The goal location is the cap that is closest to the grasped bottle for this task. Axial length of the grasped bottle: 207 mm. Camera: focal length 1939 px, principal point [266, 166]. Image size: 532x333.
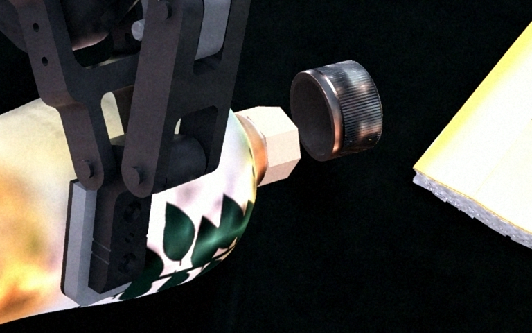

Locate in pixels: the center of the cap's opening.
[312, 116]
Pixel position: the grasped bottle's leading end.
[273, 141]
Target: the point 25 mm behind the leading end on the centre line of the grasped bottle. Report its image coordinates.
[220, 157]
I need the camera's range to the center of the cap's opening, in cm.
64.8 cm
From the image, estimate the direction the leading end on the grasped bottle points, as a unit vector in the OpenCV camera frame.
[0.68, -0.21, 0.71]
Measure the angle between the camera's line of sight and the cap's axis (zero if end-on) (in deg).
65
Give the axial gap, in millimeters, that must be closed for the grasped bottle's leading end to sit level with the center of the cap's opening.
19.1 mm
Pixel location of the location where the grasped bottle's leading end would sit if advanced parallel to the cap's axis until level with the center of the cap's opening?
[323, 128]
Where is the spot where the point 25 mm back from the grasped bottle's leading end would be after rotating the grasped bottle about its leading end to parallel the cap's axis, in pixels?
[204, 160]
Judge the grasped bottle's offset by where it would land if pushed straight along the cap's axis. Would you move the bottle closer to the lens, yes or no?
No
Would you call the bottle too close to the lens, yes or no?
Yes
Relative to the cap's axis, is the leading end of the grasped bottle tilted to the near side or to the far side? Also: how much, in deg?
21 degrees to the far side
